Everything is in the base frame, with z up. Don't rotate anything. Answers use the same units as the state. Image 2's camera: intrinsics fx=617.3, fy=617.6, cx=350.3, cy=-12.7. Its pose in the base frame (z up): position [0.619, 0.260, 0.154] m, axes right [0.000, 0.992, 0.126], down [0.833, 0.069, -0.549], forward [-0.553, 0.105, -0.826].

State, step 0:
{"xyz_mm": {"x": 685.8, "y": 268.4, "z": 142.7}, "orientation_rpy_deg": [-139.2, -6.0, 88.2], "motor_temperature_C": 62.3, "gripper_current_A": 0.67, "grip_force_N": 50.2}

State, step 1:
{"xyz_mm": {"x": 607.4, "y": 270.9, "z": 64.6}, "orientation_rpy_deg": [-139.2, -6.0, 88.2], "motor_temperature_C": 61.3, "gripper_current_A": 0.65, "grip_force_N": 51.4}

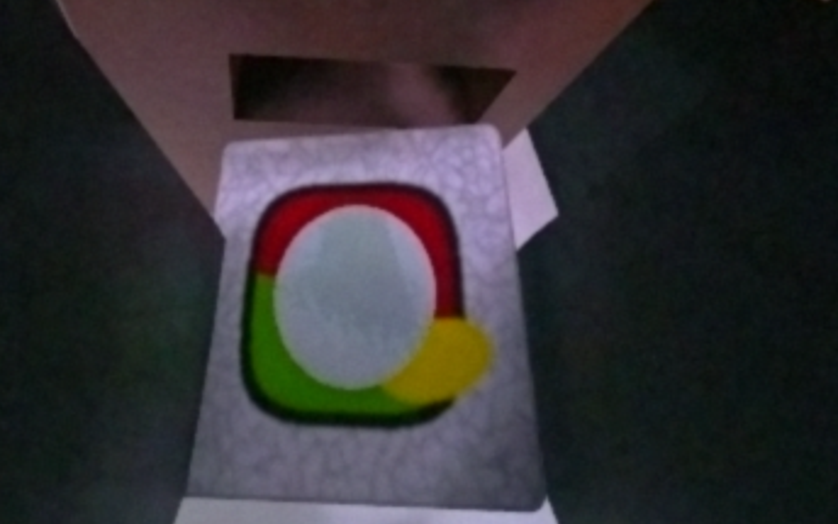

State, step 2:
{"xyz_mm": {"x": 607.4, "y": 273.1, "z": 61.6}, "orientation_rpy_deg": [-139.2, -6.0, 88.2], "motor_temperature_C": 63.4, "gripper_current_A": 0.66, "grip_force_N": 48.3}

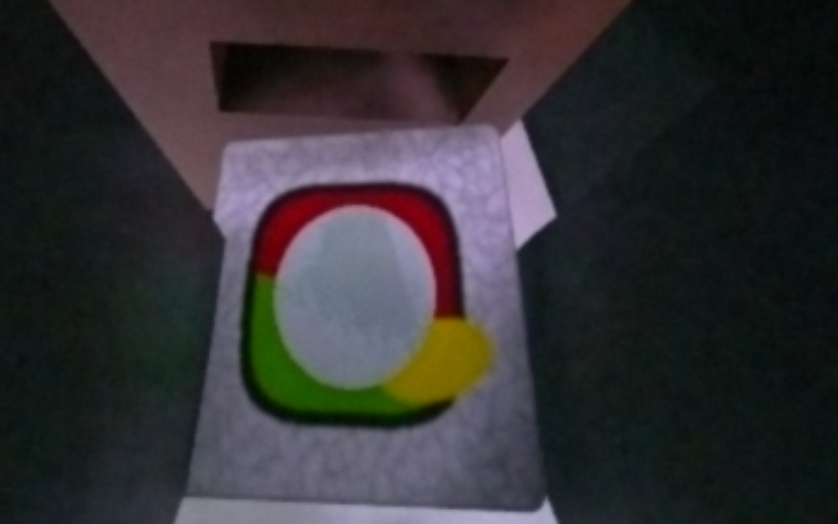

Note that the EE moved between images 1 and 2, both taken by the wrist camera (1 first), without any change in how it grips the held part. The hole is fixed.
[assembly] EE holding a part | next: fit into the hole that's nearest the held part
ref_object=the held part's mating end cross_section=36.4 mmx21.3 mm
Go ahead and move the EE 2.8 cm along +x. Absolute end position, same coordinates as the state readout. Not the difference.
{"x": 635.4, "y": 273.1, "z": 61.6}

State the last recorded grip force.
48.3 N

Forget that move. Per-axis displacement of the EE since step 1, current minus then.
{"x": 0.0, "y": 2.2, "z": -3.0}
